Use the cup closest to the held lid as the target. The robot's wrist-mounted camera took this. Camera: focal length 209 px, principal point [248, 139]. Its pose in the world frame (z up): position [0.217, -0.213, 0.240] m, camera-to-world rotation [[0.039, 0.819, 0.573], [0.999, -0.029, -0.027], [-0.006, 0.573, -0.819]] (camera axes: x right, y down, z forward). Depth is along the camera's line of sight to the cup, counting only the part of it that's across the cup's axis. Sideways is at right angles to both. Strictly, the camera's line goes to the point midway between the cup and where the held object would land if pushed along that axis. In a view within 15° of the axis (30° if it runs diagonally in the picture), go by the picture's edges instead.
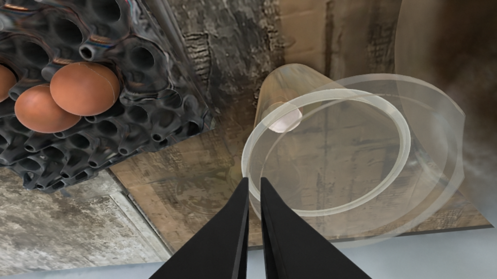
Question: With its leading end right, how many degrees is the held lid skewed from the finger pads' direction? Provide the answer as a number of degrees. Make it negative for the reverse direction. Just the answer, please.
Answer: 0
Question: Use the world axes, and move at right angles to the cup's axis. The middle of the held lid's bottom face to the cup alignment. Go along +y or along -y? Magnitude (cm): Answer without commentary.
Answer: -y, 0.58 cm
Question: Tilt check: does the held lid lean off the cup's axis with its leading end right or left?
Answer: left
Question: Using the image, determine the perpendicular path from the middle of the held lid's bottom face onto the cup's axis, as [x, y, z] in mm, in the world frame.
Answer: [12.6, -5.8, 0.0]
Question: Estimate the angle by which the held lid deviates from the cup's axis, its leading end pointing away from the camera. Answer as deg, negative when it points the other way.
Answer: 5
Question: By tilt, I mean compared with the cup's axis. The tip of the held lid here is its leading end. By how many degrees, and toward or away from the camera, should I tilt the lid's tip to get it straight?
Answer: 5 degrees, toward the camera.
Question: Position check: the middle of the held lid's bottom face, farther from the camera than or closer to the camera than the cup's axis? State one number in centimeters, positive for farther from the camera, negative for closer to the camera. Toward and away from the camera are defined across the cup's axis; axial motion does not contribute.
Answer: -0.85
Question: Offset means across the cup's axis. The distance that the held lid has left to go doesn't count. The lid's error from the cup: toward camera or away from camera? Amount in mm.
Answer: Toward camera, 8.5 mm.
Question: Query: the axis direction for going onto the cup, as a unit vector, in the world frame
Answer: [0.00, 0.00, -1.00]
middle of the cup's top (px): [322, 168]
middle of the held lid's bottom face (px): [348, 179]
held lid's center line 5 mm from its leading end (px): [352, 185]
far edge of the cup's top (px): [344, 212]
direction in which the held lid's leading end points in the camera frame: [0.01, -0.50, 0.87]
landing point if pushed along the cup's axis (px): [335, 153]
